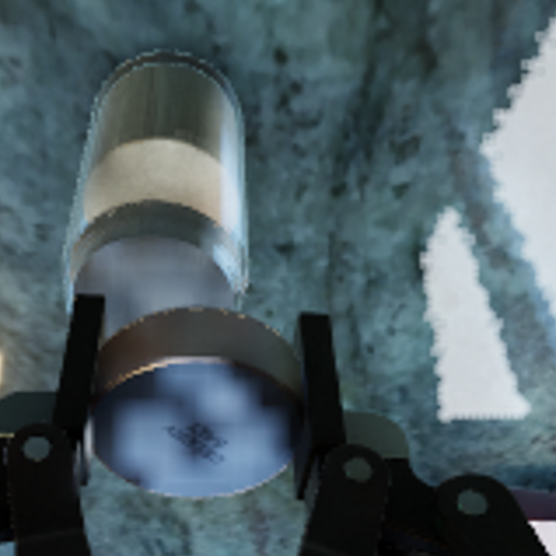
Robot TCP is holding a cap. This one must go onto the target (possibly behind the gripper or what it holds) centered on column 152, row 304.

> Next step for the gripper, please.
Shift the cap 10 mm left and 6 mm to the near side. Then guide it straight on.
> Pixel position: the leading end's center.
(195, 384)
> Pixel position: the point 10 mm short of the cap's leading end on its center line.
(194, 419)
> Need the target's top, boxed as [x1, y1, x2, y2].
[64, 231, 242, 365]
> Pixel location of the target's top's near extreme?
(154, 231)
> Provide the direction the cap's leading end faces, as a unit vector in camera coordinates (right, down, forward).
[0.04, -0.72, 0.69]
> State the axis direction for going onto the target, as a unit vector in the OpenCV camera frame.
[0.05, -0.73, 0.68]
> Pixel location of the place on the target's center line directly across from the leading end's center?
(147, 363)
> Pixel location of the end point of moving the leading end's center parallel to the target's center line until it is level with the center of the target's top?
(197, 325)
